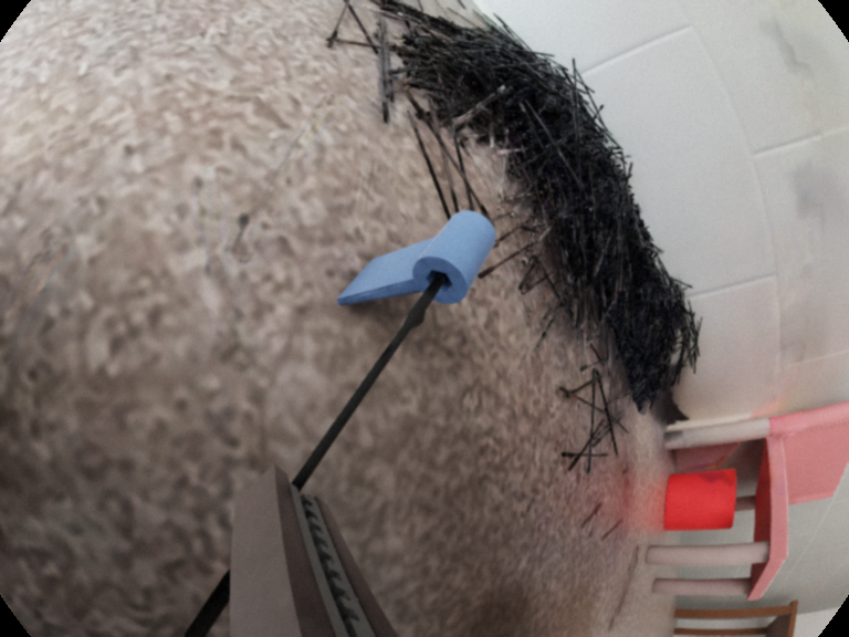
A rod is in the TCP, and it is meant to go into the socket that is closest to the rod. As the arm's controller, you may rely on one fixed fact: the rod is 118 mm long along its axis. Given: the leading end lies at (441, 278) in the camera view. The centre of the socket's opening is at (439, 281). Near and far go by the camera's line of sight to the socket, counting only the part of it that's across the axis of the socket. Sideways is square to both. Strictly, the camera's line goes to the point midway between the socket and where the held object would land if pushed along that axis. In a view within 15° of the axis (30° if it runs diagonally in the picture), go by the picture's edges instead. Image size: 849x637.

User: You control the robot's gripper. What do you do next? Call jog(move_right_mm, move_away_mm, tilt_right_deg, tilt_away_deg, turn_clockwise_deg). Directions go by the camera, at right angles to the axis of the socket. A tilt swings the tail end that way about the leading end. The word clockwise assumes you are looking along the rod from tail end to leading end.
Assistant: jog(0.1, 4.5, 1, 4, 0)
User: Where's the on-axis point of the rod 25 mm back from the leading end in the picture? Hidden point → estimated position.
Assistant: (405, 328)
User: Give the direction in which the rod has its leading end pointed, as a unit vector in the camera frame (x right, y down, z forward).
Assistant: [0.42, -0.63, 0.65]
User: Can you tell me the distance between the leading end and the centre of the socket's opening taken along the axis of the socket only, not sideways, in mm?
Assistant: 2
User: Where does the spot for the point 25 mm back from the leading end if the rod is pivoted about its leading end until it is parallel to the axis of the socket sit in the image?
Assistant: (405, 332)
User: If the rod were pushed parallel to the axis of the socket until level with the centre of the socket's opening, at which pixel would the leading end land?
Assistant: (444, 273)
